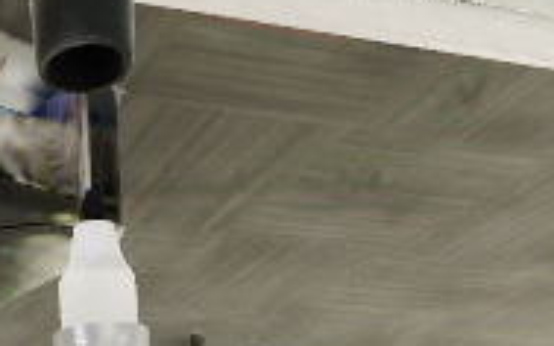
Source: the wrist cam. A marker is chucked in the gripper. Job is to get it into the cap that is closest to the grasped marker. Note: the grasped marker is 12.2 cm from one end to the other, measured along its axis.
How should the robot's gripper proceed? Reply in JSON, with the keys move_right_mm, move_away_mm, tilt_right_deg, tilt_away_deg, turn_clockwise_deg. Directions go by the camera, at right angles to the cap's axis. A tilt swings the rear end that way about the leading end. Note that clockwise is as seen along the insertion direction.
{"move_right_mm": 0.0, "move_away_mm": -1.7, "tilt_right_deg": 0, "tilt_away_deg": -6, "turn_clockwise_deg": 0}
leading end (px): (91, 188)
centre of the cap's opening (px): (85, 68)
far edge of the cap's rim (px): (86, 90)
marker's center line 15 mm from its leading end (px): (96, 278)
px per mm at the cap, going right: 6.0
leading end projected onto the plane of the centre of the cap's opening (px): (85, 74)
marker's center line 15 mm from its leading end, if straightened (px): (96, 274)
